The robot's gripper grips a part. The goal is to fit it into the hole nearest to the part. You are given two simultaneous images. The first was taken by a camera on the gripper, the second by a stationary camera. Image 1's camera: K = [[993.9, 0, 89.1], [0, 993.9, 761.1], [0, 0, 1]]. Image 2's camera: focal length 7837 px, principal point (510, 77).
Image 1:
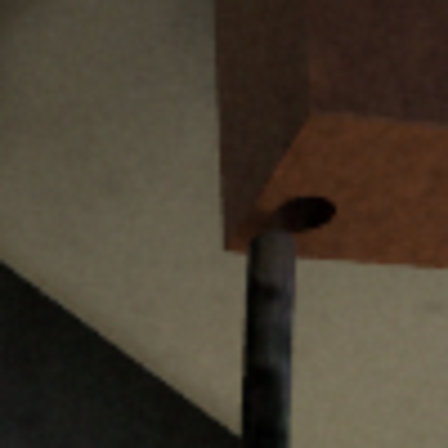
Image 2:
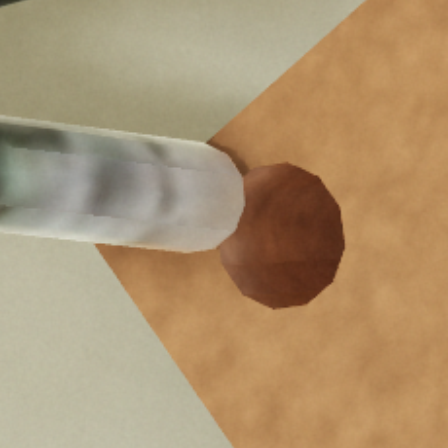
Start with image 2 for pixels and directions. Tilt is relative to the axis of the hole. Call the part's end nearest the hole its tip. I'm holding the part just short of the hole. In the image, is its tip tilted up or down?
Down

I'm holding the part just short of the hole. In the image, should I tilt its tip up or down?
Up

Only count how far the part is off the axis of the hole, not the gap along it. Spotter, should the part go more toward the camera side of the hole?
Yes

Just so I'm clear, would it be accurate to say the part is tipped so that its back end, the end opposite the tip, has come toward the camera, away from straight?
No

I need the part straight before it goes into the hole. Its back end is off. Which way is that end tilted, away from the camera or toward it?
Away from the camera.

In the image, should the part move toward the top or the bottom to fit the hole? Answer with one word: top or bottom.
bottom

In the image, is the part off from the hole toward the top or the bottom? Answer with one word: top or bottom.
top

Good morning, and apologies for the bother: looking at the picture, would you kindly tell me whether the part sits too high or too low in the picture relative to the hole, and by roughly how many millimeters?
Too high, by 3.1 mm
